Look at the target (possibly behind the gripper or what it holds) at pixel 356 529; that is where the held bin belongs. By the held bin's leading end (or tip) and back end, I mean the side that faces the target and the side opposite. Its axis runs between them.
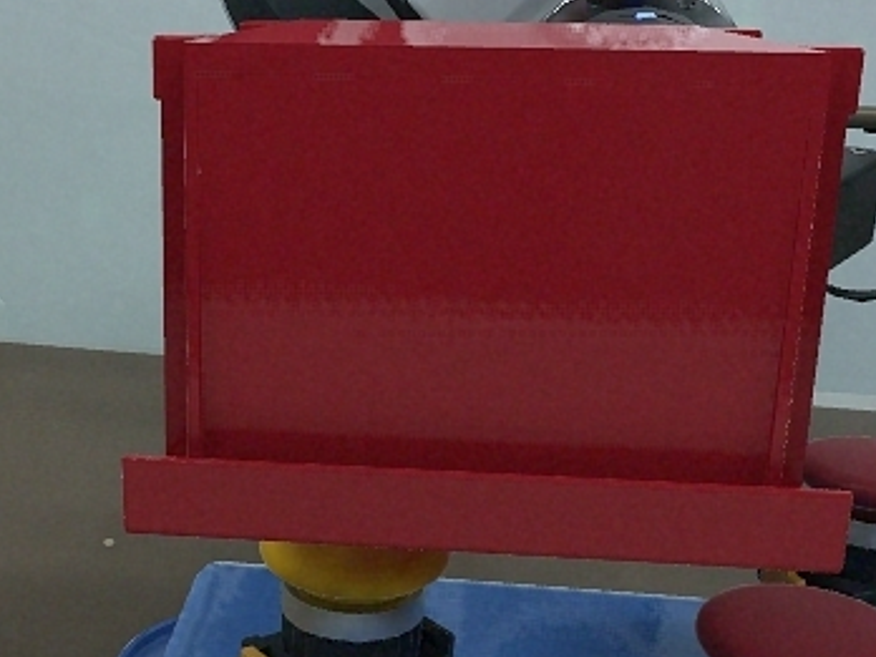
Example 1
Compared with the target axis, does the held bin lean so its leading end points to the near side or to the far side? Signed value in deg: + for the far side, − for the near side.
-2.8
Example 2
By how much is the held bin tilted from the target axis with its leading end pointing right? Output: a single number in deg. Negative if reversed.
1.3
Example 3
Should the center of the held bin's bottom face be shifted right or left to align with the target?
left
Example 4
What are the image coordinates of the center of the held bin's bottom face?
(476, 422)
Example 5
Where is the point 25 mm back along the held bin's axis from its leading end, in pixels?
(482, 300)
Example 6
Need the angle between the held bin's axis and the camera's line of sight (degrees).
73.3
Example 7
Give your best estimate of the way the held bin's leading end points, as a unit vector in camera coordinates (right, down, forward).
[-0.01, 0.95, 0.33]
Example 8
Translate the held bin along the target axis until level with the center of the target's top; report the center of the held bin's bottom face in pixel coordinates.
(467, 533)
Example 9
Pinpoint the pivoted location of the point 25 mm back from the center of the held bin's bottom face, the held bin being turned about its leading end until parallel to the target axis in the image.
(485, 302)
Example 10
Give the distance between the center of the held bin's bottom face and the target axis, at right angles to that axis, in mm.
23.2
